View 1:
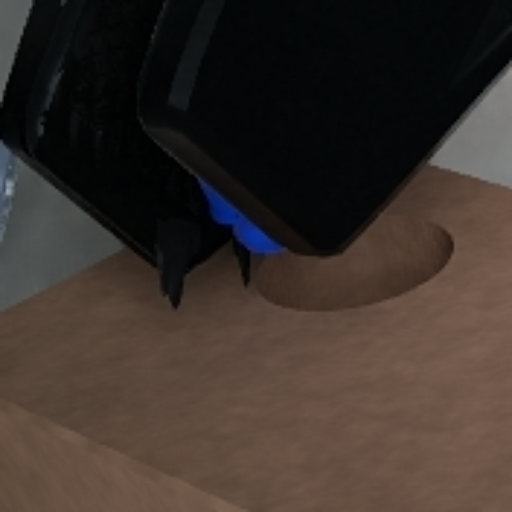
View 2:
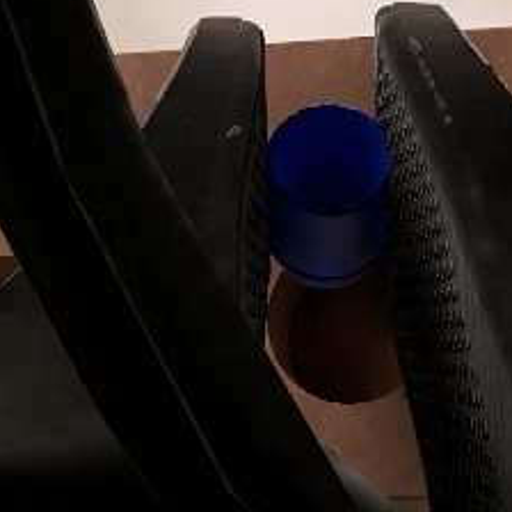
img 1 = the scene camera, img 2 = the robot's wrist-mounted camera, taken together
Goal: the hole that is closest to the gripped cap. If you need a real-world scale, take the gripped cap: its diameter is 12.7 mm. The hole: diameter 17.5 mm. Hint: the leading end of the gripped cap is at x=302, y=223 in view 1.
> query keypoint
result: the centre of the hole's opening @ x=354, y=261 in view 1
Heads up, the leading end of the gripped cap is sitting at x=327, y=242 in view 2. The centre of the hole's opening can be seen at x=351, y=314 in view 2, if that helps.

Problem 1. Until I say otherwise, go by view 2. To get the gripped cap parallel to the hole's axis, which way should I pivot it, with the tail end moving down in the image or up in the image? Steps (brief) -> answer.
Leading end at x=327, y=242
10 mm back along its center line: x=328, y=192
If it were straight, that would be at x=306, y=209
The difference has a component of 16.7 px up in the image
At about 10.31 px/mm, that's 16.7 / 10.31 = 1.6 mm
Its tail end leans asin(1.6 / 10) = 9° that way, so its leading end points down in the image
Answer: down
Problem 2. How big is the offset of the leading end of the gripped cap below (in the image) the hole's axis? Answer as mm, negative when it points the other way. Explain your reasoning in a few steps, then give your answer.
Leading end at x=327, y=242, hole at x=351, y=314
Gap along the axis ≈ 6.6 mm
Pushed straight in, it lands at x=339, y=261
Its miss has a component of 53.1 px up in the image
Scale that way ≈ 9.69 px/mm
Offset = 53.1 / 9.69 = 5.5 mm
Answer: -5.5
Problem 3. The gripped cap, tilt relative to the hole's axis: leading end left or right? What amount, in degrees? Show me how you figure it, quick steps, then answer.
Leading end at x=327, y=242
10 mm back along its center line: x=328, y=192
If it were straight, that would be at x=306, y=209
The difference has a component of 21.5 px right
At about 10.58 px/mm, that's 21.5 / 10.58 = 2.0 mm
Its tail end leans asin(2.0 / 10) = 12° that way, so its leading end points left
Answer: left, 12°
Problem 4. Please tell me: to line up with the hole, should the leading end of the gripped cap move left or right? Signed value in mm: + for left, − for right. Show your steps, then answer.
Leading end at x=327, y=242, hole at x=351, y=314
Gap along the axis ≈ 6.6 mm
Pushed straight in, it lands at x=339, y=261
Its miss has a component of 11.6 px left
Scale that way ≈ 9.64 px/mm
Offset = 11.6 / 9.64 = 1.2 mm
Answer: -1.2
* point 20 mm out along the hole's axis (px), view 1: x=313, y=52
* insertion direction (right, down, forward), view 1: [0.12, 0.93, 0.35]
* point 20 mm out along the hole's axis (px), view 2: x=311, y=255
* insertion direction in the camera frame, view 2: [0.19, 0.49, 0.85]
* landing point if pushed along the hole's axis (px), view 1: x=316, y=292
